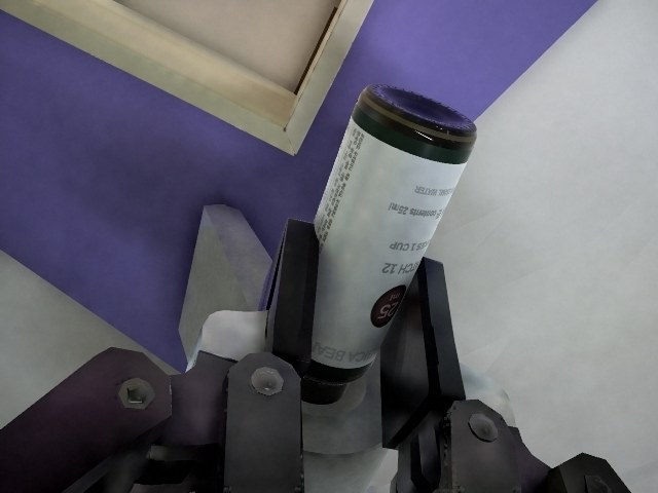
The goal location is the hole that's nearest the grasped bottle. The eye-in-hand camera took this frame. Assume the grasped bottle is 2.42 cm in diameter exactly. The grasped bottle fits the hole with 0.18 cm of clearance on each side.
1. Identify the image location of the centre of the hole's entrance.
x=313, y=372
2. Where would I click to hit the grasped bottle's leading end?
x=310, y=376
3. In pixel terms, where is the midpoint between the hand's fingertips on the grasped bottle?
x=351, y=268
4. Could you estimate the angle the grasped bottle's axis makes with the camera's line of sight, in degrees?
51 deg
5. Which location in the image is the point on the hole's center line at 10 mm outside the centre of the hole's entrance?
x=324, y=342
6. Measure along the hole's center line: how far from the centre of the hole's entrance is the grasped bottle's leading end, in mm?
0.7 mm
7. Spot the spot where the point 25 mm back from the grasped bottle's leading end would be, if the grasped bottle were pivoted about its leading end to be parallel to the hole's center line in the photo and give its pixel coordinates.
x=341, y=297
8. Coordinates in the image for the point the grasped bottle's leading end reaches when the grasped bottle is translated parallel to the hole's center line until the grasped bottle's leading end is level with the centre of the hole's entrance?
x=310, y=378
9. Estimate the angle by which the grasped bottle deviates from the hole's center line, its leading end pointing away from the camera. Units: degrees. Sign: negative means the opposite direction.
-3
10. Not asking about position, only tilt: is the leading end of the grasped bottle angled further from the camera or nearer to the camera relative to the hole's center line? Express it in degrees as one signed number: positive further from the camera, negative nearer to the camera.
-3
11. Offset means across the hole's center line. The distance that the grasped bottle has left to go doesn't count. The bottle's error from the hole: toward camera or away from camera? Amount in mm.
Toward camera, 2.6 mm.
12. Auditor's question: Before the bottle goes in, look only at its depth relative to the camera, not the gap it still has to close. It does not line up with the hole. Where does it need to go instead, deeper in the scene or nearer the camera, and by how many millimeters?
Deeper in the scene, 2.6 mm
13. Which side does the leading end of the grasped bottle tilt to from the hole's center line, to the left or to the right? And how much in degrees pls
Left, 1 deg
